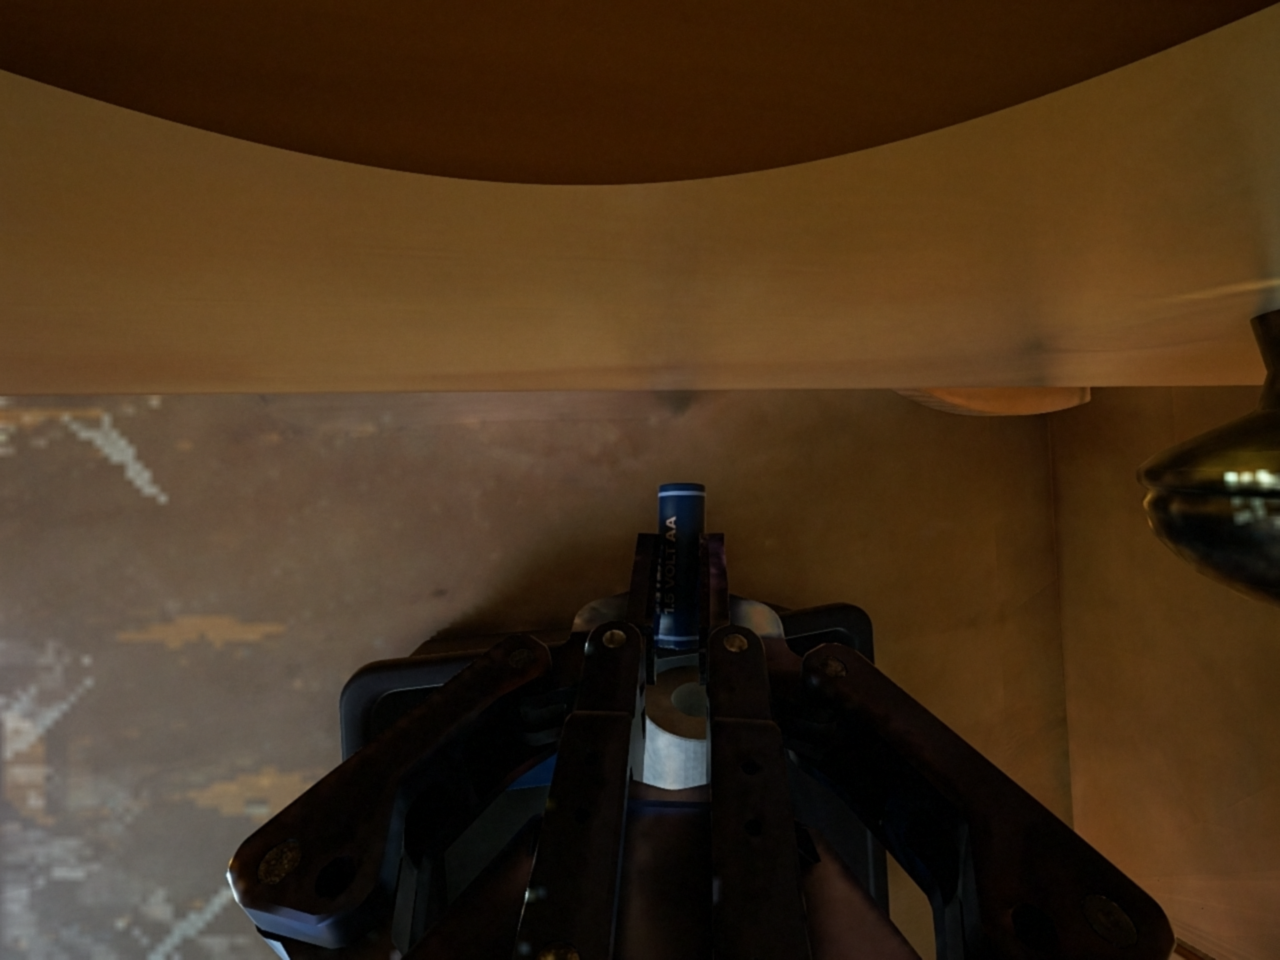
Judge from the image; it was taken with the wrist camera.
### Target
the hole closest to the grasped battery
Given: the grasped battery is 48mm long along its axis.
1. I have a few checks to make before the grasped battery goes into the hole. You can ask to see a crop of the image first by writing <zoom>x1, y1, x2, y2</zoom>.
<zoom>550, 430, 890, 770</zoom>
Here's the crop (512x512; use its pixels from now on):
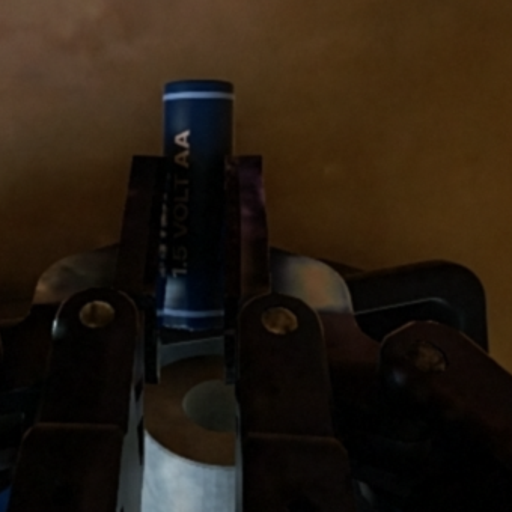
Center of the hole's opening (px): [221, 404]
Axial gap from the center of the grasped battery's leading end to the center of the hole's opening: 17.2 mm
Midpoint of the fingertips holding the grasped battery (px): [195, 194]
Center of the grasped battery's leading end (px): [194, 328]
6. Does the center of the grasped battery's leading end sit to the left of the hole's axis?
Yes
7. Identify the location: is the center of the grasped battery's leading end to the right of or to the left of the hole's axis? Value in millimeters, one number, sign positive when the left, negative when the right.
5.7
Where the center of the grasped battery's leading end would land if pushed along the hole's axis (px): [192, 403]
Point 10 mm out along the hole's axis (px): [222, 361]
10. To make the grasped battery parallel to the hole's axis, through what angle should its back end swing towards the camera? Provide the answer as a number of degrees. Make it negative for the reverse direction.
20
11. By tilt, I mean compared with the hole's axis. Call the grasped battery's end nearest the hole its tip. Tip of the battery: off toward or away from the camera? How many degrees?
Toward, 20°
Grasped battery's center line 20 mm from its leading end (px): [195, 224]
